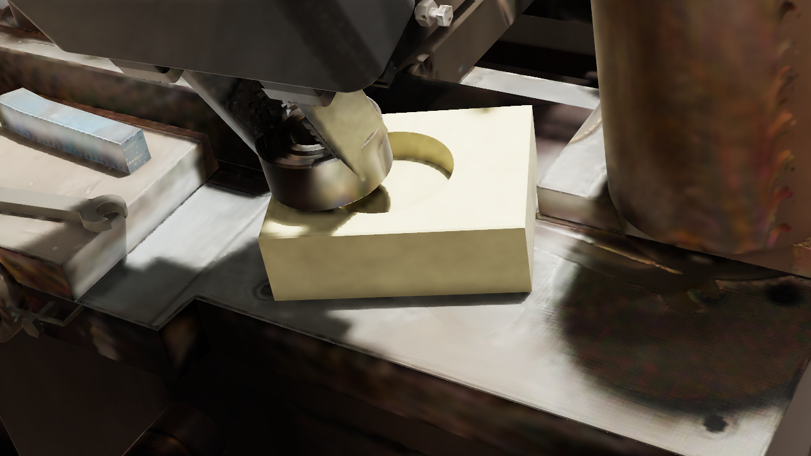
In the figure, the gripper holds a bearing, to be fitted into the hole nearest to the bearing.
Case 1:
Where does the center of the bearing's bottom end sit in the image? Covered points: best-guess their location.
(331, 171)
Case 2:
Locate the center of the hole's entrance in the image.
(385, 170)
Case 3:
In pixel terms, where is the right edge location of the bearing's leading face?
(392, 155)
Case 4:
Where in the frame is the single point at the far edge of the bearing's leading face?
(325, 136)
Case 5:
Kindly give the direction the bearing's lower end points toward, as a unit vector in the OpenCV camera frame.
[0.20, 0.76, 0.62]
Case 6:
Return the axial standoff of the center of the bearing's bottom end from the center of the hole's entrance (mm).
3 mm
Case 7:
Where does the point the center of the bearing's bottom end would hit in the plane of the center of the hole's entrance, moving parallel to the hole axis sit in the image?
(332, 177)
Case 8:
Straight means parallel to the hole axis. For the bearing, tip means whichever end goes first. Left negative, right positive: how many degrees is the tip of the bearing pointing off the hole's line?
4°
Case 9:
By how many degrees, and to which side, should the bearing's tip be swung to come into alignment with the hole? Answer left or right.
4 degrees, left
